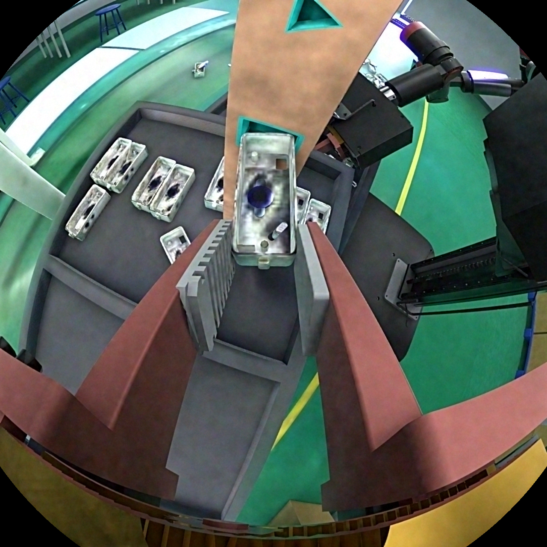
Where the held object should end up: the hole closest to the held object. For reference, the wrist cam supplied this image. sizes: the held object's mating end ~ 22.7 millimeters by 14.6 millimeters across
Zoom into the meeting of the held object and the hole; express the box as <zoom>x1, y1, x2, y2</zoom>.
<zoom>110, 100, 360, 350</zoom>
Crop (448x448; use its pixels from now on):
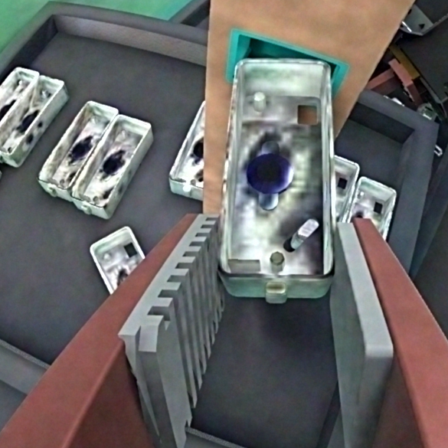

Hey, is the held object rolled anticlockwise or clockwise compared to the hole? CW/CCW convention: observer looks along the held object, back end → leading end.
Anticlockwise

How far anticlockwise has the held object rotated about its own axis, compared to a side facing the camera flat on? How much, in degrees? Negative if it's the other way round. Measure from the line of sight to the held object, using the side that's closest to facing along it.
1

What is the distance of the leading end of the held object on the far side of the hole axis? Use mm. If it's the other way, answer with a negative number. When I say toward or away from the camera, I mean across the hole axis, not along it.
-1

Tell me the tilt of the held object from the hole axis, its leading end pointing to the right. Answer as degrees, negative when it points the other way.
-14

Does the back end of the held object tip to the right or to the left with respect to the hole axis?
Right

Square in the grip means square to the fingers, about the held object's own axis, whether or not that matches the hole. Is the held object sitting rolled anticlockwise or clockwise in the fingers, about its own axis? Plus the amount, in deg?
1° clockwise
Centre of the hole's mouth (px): (283, 72)
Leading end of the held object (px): (283, 74)
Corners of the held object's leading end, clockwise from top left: (242, 54), (324, 56), (319, 93), (246, 91)
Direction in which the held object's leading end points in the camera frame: [0.01, -0.98, 0.21]
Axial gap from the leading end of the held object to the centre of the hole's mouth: 1 mm
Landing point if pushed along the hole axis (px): (284, 71)
